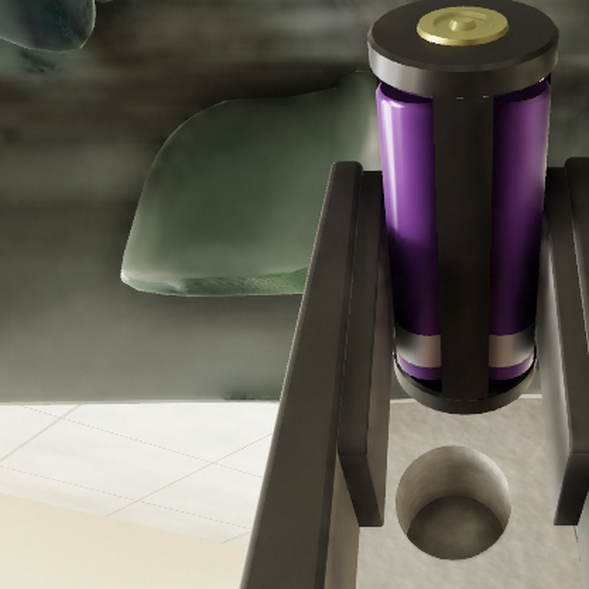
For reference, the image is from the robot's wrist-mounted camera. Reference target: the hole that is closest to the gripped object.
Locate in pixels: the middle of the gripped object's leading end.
(464, 363)
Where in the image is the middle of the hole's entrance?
(453, 500)
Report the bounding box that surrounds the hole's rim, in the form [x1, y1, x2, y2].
[395, 445, 511, 560]
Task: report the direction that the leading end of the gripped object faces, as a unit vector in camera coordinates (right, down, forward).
[0.03, 0.79, 0.61]
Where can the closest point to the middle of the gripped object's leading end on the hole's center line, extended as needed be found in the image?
(446, 374)
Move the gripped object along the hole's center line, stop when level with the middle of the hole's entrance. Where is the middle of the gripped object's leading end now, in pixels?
(466, 491)
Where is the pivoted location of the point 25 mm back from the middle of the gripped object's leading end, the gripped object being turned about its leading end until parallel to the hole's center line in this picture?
(463, 270)
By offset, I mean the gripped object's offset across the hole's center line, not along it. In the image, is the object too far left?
No
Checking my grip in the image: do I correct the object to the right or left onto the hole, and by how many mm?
Left, 2.9 mm
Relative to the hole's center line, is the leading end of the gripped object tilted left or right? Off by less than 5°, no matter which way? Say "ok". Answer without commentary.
ok
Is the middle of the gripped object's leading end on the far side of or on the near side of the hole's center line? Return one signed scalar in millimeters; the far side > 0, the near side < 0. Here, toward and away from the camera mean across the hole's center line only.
1.8
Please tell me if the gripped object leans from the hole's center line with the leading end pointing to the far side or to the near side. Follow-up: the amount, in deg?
17° to the near side
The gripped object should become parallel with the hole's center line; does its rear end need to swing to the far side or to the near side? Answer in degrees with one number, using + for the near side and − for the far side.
17
